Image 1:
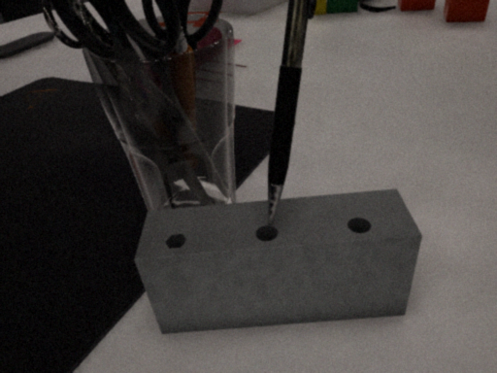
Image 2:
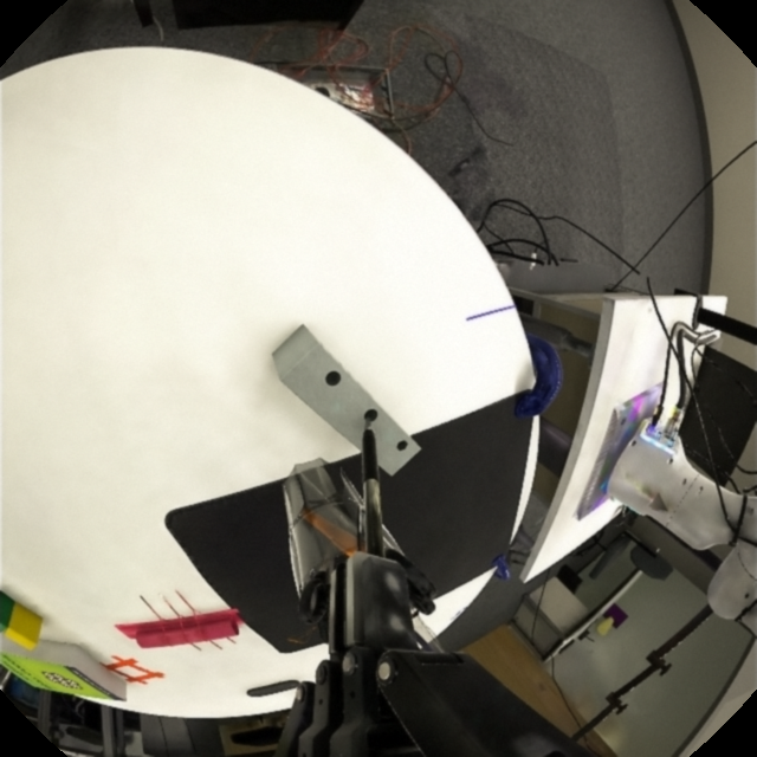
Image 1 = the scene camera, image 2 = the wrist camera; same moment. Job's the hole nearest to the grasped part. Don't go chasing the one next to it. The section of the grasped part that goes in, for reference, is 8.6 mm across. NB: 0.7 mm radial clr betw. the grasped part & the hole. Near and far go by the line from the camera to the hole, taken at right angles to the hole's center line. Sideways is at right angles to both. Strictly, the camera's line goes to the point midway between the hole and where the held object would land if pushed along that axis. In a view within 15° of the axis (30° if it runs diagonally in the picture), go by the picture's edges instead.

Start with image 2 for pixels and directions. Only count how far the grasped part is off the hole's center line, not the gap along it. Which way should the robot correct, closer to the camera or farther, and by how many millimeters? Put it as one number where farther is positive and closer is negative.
+2 mm

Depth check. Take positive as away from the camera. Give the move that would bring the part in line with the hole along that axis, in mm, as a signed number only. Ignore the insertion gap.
+2

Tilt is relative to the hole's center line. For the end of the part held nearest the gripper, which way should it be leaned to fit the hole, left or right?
right

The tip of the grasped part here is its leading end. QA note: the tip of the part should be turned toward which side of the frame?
Left

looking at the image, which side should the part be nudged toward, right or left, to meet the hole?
right

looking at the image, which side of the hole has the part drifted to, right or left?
left
